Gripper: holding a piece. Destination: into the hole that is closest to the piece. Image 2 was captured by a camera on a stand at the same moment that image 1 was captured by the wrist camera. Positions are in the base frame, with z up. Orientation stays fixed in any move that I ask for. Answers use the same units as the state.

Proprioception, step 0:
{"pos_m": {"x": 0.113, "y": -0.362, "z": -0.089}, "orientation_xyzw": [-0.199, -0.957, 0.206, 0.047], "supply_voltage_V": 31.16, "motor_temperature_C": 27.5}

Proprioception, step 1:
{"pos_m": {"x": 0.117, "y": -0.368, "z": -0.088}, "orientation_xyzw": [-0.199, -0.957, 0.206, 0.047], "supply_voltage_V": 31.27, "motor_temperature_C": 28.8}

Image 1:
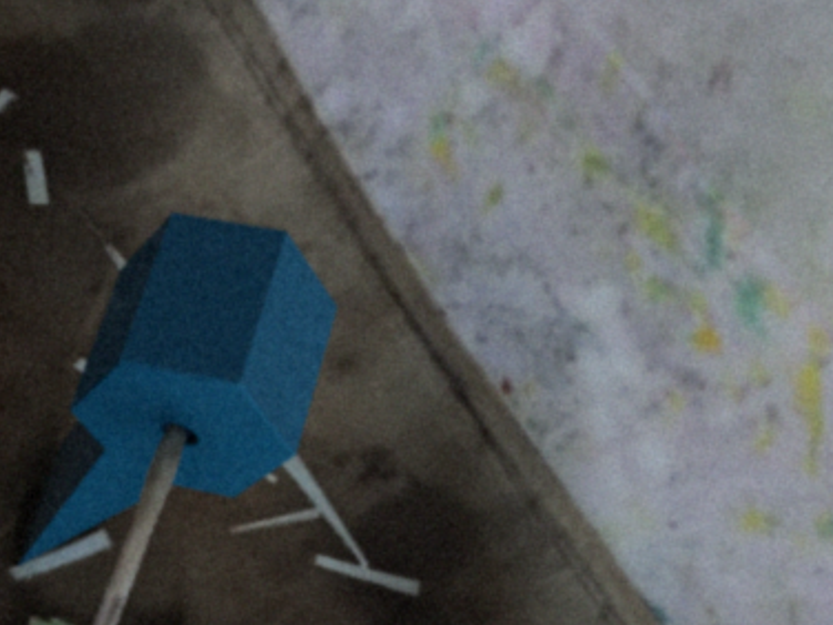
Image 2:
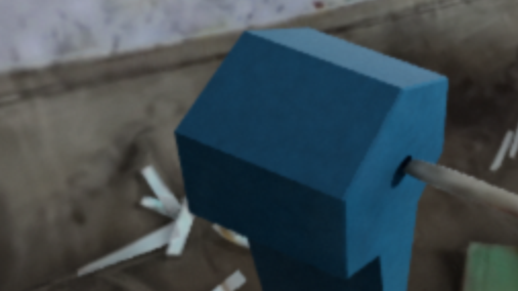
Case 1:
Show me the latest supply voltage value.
31.27 V
